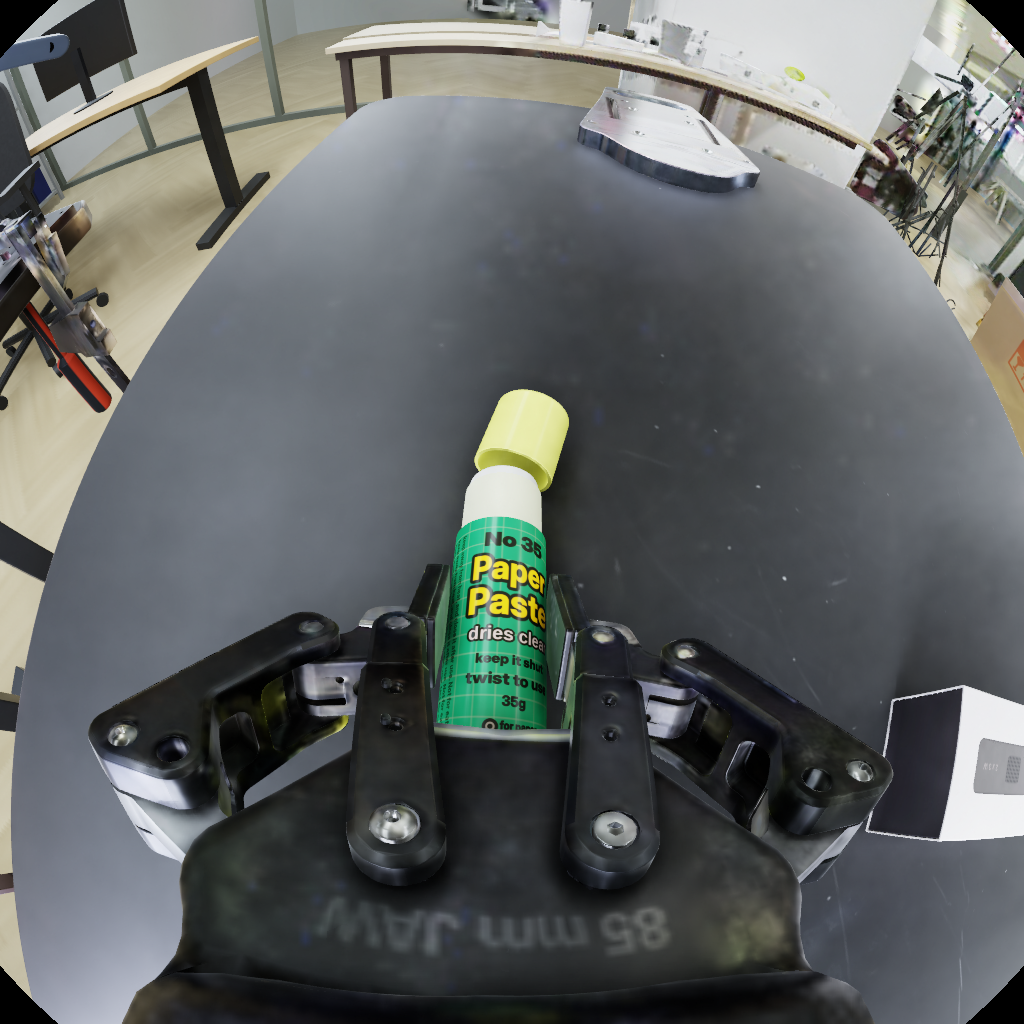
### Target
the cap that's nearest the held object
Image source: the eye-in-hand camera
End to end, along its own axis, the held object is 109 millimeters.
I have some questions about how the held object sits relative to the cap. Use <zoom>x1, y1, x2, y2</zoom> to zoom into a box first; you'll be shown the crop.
<zoom>220, 360, 640, 780</zoom>
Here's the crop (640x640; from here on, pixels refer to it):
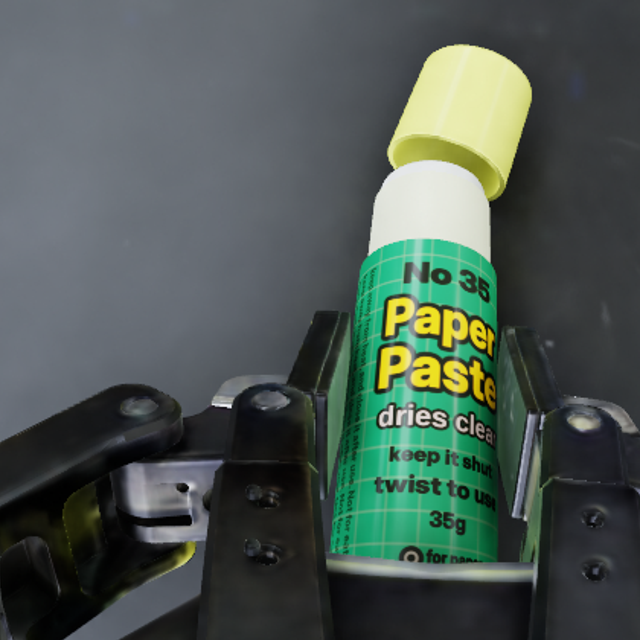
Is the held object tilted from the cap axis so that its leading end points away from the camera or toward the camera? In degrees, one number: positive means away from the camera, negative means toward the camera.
+15.7
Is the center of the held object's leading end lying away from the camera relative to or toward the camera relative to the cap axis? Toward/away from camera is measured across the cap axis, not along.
Toward
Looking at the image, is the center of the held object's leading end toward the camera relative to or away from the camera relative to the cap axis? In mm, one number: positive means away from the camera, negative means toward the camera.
-3
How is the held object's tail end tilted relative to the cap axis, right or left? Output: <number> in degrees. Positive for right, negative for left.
+12.7
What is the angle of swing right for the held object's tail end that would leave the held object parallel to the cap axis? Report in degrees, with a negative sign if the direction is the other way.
-12.7
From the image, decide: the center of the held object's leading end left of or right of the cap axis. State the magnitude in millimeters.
Left, 1 mm
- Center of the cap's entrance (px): (445, 171)
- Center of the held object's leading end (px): (432, 194)
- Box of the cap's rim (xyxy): [393, 137, 499, 200]
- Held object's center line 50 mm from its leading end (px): (422, 385)
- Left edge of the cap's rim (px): (392, 151)
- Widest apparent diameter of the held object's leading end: 104 px
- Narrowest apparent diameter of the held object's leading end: 68 px
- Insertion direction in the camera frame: [0.30, -0.86, 0.41]
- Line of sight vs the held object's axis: 48.9°
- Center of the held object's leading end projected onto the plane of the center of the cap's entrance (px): (443, 164)
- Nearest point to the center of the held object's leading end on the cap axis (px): (434, 200)
